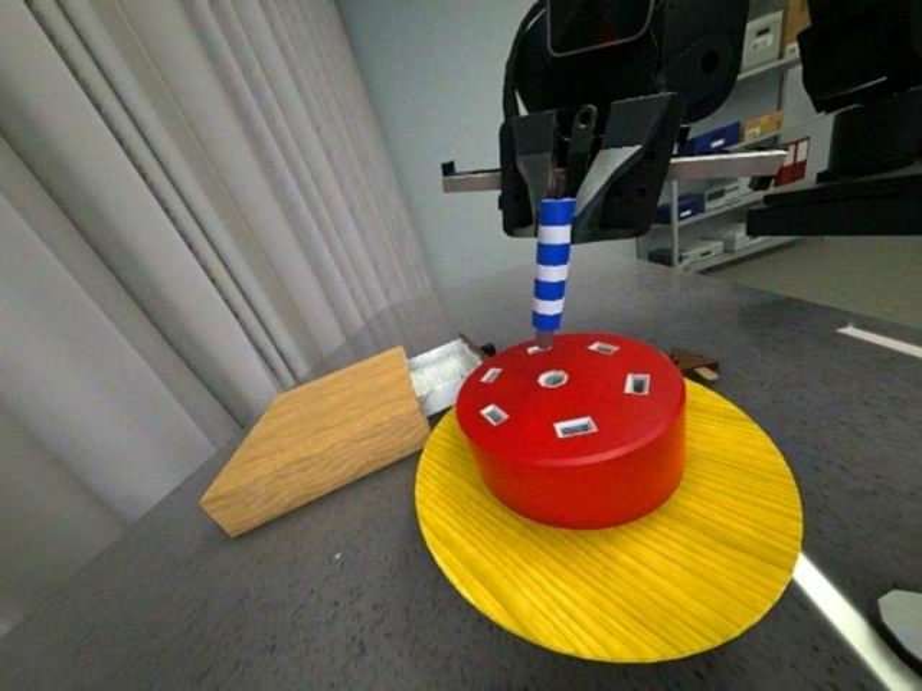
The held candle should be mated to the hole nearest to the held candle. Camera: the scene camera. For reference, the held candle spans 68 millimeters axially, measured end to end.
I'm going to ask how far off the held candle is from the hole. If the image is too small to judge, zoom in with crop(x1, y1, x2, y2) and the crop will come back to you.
crop(480, 290, 650, 460)
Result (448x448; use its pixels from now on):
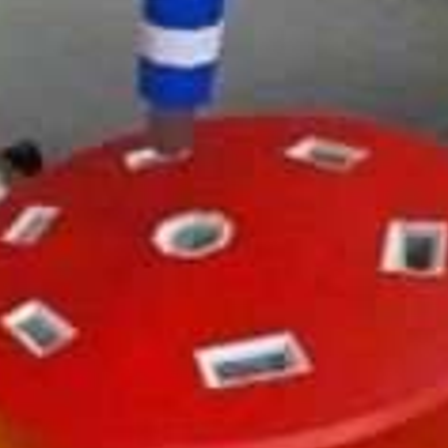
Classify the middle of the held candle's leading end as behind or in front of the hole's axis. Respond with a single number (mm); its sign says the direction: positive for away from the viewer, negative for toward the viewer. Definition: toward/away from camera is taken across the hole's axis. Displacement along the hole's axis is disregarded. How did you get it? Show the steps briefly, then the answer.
Lower end at (168, 149), hole at (191, 233)
Gap along the axis ≈ 19.9 mm
Pushed straight in, it lands at (189, 241)
Its miss has a component of 7.5 px toward the viewer
Scale that way ≈ 2.93 px/mm
Offset = 7.5 / 2.93 = 2.6 mm
Final answer: -2.6
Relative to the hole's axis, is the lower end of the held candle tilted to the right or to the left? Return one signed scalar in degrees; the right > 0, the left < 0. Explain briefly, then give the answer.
Lower end at (168, 149)
20 mm back along its center line: (179, 45)
If it were straight, that would be at (145, 45)
The difference has a component of 33.1 px to the right
At about 6.32 px/mm, that's 33.1 / 6.32 = 5.2 mm
Its upper end leans asin(5.2 / 20) = 15° that way, so its lower end points to the left
Final answer: -15
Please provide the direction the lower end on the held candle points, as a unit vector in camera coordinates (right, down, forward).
[0.06, 0.86, 0.50]
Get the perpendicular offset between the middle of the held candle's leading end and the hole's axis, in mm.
2.7 mm
